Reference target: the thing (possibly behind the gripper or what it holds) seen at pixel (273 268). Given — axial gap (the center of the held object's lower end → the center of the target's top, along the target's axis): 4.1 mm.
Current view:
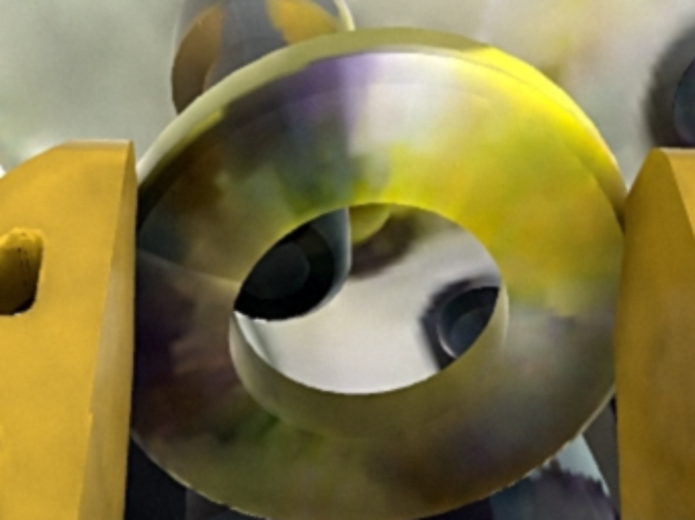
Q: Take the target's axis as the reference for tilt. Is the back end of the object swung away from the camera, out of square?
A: No

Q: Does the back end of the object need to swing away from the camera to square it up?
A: Yes

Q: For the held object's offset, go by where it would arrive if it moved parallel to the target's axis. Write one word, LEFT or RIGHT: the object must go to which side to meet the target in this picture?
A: LEFT

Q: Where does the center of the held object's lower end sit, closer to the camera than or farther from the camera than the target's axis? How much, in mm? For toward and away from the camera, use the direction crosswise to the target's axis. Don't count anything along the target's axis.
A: Closer, 1.8 mm

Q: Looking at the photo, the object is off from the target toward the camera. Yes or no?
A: Yes

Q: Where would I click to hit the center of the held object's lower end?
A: (360, 279)

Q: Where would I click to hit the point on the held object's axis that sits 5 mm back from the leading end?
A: (364, 320)

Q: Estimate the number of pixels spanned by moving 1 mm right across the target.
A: 14.5

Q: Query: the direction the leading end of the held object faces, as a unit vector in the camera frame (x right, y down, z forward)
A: [-0.04, -0.53, 0.85]

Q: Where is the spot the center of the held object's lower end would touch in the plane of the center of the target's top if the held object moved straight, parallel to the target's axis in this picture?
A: (356, 242)

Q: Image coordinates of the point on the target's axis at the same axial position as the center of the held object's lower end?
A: (274, 305)
